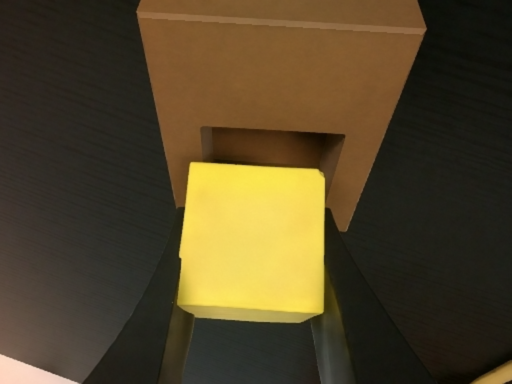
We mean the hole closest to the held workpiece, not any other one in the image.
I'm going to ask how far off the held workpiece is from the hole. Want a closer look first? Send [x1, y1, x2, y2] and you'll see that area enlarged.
[150, 70, 460, 380]
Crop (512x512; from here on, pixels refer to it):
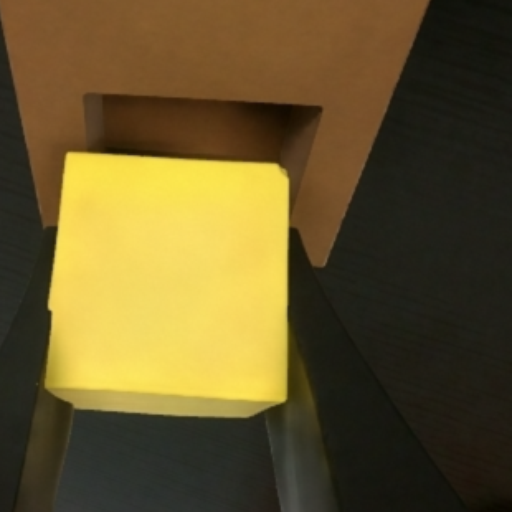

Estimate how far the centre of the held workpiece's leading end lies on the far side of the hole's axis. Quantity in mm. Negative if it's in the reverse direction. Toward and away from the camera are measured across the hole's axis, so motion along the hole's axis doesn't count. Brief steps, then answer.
Leading end at x=172, y=197, hole at x=195, y=174
Gap along the axis ≈ 5.0 mm
Pushed straight in, it lands at x=174, y=175
Its miss has a component of 1.5 px further from the camera
Scale that way ≈ 3.52 px/mm
Offset = 1.5 / 3.52 = 0.4 mm
=> 0.4

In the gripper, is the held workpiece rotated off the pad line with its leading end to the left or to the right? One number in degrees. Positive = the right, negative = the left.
0

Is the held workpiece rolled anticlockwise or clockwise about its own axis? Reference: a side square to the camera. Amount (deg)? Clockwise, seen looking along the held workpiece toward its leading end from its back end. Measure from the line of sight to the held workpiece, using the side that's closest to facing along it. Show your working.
Across its leading end, its midline runs from x=74, y=191 to x=270, y=202
Square to the camera, that would run from x=74, y=192 to x=271, y=201
So it's rolled about 2° clockwise
=> clockwise, 2°

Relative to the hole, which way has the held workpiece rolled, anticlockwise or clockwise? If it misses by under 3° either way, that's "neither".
neither

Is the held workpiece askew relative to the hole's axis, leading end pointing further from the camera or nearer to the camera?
nearer

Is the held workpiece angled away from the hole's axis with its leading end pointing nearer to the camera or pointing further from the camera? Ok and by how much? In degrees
nearer, 16°

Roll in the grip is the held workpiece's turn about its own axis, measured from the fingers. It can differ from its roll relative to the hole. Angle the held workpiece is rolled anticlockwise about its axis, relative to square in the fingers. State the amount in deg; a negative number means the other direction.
0

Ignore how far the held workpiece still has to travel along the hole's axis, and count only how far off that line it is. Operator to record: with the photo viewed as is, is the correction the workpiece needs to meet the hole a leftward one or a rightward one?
Rightward

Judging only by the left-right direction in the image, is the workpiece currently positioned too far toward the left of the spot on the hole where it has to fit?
Yes
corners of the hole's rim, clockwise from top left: x=80, y=91, x=324, y=106, x=285, y=239, x=93, y=228
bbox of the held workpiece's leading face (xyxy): [64, 149, 290, 233]
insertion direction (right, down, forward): [0.05, -0.80, 0.60]
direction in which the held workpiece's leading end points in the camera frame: [0.04, -0.93, 0.36]
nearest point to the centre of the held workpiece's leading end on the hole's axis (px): x=194, y=196
